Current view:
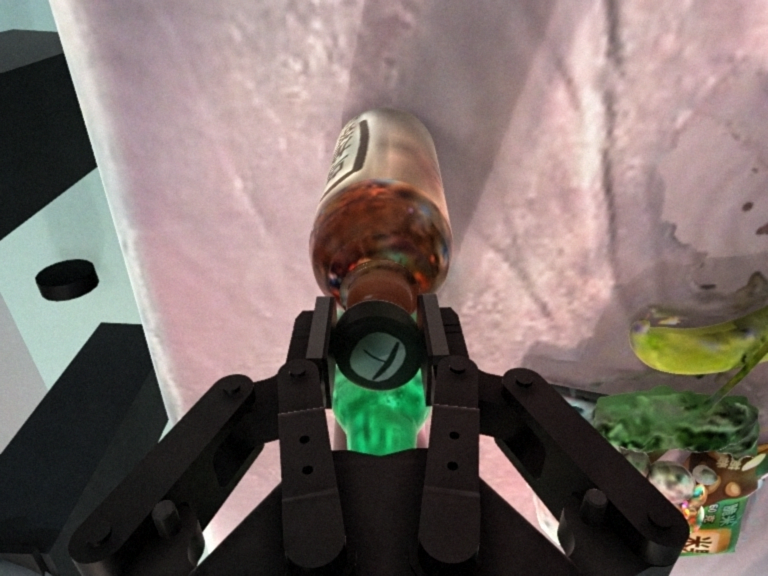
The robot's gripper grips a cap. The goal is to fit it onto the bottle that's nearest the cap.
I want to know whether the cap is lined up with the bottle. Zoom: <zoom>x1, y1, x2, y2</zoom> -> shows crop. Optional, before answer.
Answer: <zoom>300, 270, 430, 400</zoom>
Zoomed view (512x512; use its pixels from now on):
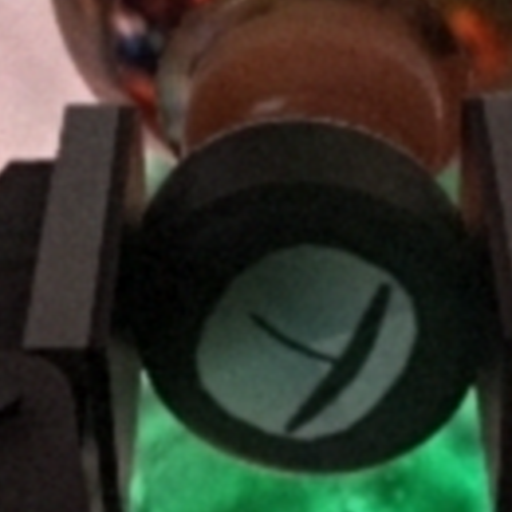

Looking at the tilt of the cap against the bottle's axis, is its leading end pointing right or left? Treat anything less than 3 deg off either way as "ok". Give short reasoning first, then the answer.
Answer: Leading end at [303, 252]
10 mm back along its center line: [304, 309]
If it were straight, that would be at [302, 322]
The difference has a component of 1.8 px right
At about 11.24 px/mm, that's 1.8 / 11.24 = 0.2 mm
Its back end leans asin(0.2 / 10) = 1° that way, so its leading end points left
Final answer: ok

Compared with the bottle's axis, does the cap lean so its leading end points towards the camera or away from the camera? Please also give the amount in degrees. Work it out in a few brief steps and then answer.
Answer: If it were straight, the cap would be seen about 38° from end-on
It's seen about 30° from end-on
Its back end leans 38 - 30 = 8° towards the camera, so its leading end points away from the camera
Final answer: 8 deg away

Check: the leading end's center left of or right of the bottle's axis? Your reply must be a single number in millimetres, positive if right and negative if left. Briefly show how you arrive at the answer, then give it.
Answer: Leading end at [303, 252], bottle at [311, 181]
Gap along the axis ≈ 11.4 mm
Pushed straight on, it lands at [305, 180]
Its miss has a component of 5.3 px left
Scale that way ≈ 10.22 px/mm
Offset = 5.3 / 10.22 = 0.5 mm
Final answer: -0.5

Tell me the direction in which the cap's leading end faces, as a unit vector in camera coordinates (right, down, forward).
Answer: [-0.01, -0.42, 0.91]

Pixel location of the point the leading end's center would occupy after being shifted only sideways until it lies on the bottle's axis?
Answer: [309, 253]
